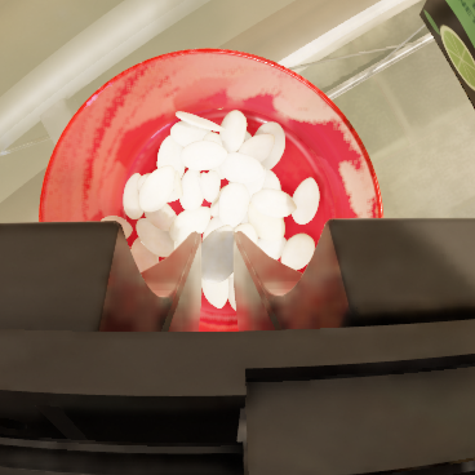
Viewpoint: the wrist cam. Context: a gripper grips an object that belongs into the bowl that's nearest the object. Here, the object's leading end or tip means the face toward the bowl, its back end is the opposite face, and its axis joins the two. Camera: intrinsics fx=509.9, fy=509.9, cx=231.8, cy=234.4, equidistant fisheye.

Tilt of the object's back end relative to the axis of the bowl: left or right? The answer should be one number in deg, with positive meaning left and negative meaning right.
-4
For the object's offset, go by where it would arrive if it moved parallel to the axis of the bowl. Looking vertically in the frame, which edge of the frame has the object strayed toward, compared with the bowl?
The bottom edge
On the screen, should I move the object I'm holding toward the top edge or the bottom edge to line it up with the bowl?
top
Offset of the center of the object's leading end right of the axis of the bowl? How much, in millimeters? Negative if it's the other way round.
+8
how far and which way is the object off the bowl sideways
8 mm right
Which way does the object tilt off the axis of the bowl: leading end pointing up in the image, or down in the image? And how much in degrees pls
2 degrees up
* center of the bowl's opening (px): [198, 230]
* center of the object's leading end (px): [219, 253]
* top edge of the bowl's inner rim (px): [198, 52]
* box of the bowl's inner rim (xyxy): [42, 53, 378, 395]
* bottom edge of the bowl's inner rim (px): [200, 395]
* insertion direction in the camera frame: [0.16, -0.12, 0.98]
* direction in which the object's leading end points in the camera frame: [0.10, -0.16, 0.98]
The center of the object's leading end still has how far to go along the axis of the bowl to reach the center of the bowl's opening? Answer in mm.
Can't tell exactly when looking along the axis: about 0 to 10 mm. A side view would settle it.
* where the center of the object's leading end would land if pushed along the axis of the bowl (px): [221, 251]
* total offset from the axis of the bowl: 10 mm
